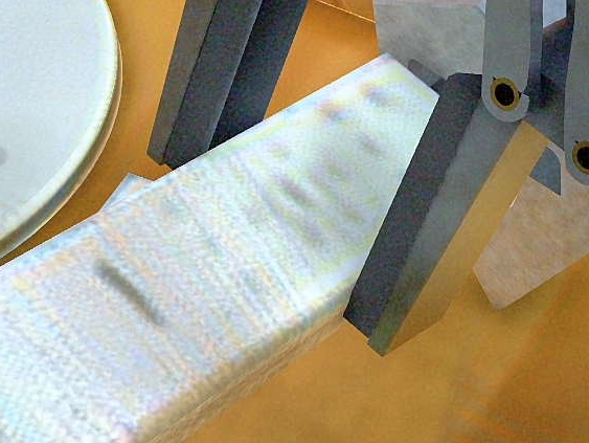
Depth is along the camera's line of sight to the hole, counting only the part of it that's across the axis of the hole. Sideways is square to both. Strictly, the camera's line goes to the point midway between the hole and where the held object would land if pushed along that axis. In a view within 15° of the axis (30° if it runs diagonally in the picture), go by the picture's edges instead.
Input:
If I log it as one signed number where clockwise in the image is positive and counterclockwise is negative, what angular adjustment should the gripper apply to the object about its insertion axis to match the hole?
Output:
-9.9°

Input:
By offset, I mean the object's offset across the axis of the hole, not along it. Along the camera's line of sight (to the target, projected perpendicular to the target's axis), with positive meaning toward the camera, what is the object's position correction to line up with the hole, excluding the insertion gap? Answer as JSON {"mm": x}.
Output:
{"mm": 2}

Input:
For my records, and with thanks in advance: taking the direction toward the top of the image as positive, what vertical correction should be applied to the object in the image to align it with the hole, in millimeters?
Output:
-5 mm

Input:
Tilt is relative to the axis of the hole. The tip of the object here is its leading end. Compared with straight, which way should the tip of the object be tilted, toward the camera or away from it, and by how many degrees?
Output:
Toward the camera, 16.9°

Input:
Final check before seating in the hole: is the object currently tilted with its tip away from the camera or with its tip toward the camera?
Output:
It is tilted with its tip 16.9° away from the camera.

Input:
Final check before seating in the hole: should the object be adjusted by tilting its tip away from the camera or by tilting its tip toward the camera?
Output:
It should be adjusted by tilting its tip 16.9° toward the camera.

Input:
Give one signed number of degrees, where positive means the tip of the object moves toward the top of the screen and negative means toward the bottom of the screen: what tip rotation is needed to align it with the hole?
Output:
6.8

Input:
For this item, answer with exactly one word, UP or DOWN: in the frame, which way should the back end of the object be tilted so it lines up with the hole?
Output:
DOWN
